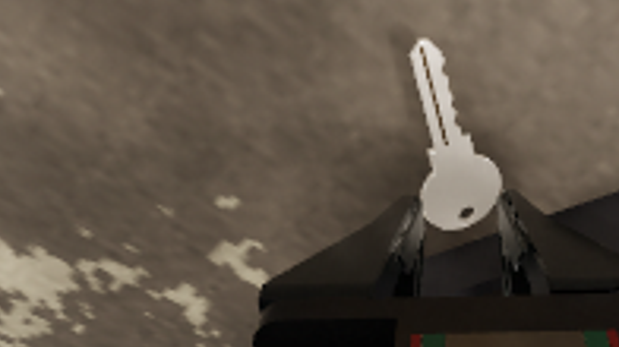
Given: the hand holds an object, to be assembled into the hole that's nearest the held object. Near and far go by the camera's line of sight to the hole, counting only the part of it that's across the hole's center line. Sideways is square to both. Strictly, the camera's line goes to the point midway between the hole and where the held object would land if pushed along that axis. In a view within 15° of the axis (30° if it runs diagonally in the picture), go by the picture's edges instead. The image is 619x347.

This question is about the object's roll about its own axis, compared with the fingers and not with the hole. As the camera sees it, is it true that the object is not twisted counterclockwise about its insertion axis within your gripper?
No
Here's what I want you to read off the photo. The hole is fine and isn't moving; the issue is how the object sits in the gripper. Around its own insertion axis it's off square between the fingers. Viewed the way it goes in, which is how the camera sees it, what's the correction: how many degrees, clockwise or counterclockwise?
24 degrees clockwise
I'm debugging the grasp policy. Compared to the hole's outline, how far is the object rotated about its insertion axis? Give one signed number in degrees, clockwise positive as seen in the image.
-24°
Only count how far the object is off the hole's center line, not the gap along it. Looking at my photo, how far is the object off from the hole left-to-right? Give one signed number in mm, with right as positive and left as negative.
+6.1 mm
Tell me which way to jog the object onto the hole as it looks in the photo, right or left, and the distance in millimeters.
Left, 6.1 millimeters
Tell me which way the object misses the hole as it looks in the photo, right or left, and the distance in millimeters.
Right, 6.1 millimeters
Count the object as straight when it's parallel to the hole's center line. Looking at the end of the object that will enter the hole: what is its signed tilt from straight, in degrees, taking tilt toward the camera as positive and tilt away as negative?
-8°
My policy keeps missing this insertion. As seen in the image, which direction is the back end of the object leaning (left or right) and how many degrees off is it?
Right, 12 degrees
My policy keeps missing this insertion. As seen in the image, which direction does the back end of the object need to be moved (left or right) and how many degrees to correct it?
Left, 12 degrees
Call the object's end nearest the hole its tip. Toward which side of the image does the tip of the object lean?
Left
